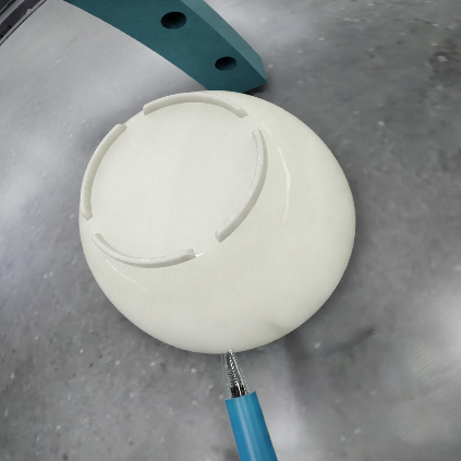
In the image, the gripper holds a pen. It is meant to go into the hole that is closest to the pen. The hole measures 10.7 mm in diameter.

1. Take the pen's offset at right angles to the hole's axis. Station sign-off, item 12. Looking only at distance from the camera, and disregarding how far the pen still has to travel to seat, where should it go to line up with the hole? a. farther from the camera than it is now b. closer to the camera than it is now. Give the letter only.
b
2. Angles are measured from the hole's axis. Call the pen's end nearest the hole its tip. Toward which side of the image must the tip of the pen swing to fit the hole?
Right
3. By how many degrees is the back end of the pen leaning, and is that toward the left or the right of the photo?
9°, toward the right.
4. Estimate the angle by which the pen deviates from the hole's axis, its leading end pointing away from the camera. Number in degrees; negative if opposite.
-1
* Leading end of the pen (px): [226, 349]
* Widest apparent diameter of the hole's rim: 26 px
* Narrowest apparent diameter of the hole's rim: 17 px
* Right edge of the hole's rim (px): [186, 18]
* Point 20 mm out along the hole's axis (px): [176, 44]
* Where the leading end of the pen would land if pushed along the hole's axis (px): [184, 28]
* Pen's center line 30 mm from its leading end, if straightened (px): [239, 446]
